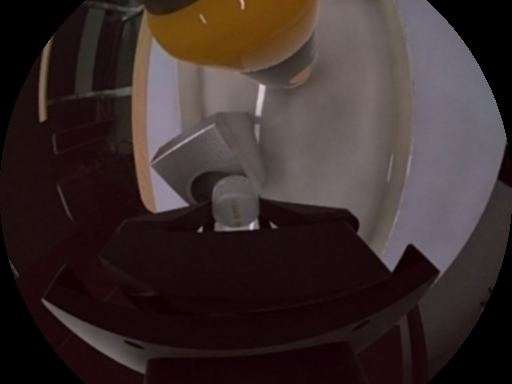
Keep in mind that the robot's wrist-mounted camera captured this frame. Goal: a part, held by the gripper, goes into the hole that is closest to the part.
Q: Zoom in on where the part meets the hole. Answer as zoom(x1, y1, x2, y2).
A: zoom(160, 120, 300, 260)
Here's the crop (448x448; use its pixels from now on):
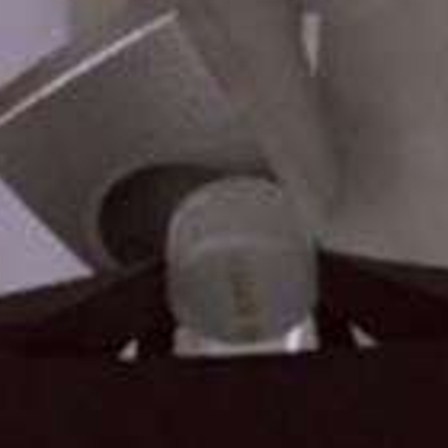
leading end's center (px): [240, 236]
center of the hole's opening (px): [177, 229]
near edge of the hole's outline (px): [174, 162]
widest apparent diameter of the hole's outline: 163 px
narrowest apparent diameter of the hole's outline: 122 px
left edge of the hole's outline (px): [97, 230]
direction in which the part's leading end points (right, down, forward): [-0.12, -0.62, 0.78]
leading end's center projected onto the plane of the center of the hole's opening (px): [239, 226]
